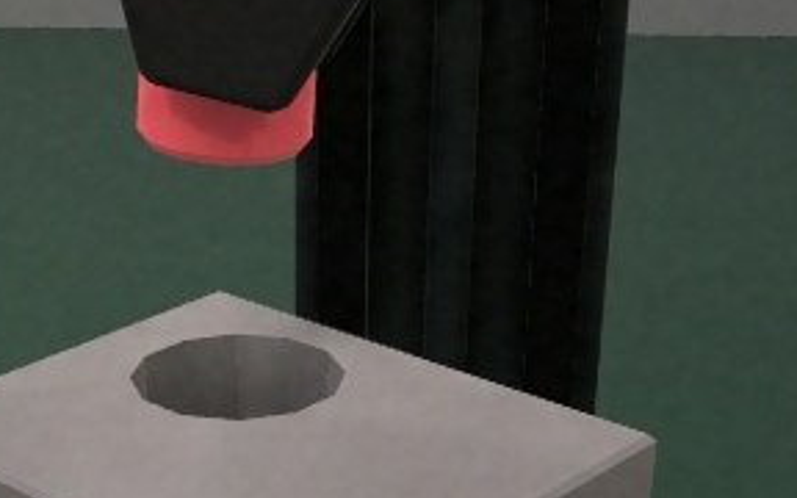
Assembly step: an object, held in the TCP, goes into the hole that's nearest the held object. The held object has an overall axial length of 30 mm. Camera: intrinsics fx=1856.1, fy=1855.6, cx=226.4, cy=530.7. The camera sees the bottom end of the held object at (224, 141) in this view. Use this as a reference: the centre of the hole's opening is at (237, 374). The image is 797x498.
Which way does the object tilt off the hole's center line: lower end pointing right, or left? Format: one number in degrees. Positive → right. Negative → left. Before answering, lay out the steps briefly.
Lower end at (224, 141)
10 mm back along its center line: (229, 41)
If it were straight, that would be at (222, 41)
The difference has a component of 7.6 px right
At about 10.22 px/mm, that's 7.6 / 10.22 = 0.7 mm
Its top leans asin(0.7 / 10) = 4° that way, so its lower end points left
=> -4

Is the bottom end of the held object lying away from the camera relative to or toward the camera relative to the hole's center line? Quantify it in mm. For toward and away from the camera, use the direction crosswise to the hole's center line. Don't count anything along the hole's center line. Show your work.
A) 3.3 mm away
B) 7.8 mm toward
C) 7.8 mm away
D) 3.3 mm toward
Lower end at (224, 141), hole at (237, 374)
Gap along the axis ≈ 22.1 mm
Pushed straight in, it lands at (228, 345)
Its miss has a component of 29.4 px away from the camera
Scale that way ≈ 3.77 px/mm
Offset = 29.4 / 3.77 = 7.8 mm
=> C

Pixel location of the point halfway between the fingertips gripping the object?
(234, 77)

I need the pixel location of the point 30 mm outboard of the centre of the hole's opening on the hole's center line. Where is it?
(232, 83)

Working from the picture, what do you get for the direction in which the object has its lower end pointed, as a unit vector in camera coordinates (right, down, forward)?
[-0.05, 0.88, 0.47]

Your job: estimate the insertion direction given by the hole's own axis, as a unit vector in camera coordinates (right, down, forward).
[0.02, 0.88, 0.47]
